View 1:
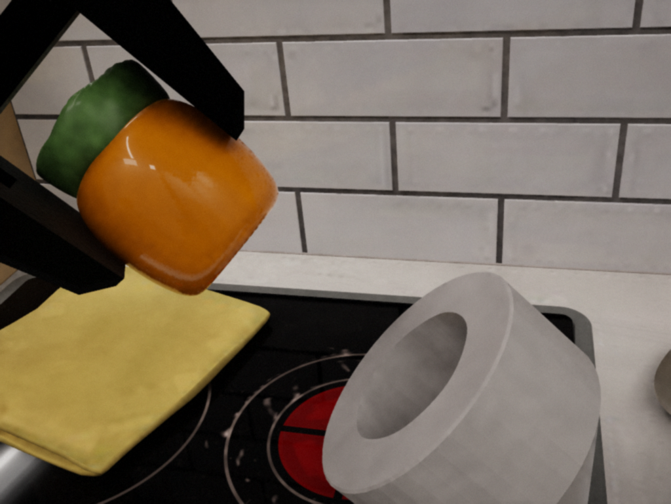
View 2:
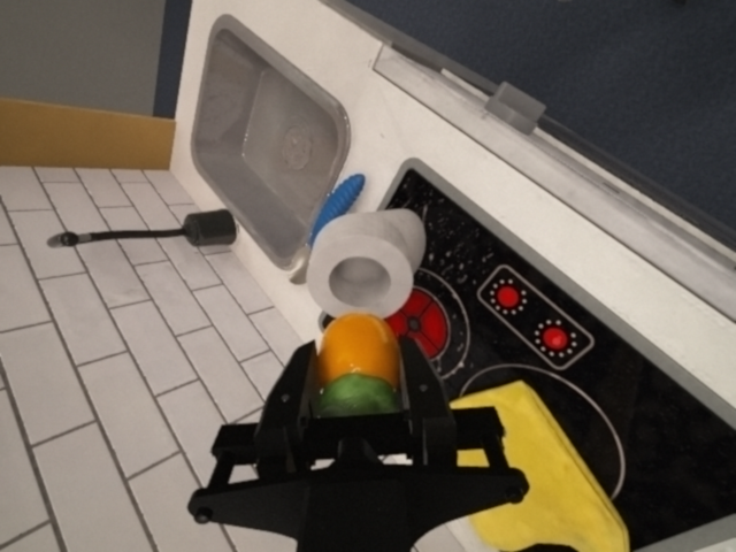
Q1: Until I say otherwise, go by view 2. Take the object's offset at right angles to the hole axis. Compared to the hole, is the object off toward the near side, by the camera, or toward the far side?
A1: Toward the near side, 10.1 mm.

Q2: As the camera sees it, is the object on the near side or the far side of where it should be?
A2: the near side

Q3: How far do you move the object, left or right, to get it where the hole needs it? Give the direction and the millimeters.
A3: 0.7 mm left

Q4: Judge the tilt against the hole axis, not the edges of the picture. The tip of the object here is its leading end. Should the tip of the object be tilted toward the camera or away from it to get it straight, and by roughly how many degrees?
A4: Away from the camera, 8.0°

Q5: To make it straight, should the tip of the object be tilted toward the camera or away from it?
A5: The tip should be tilted 8.0° away from the camera.
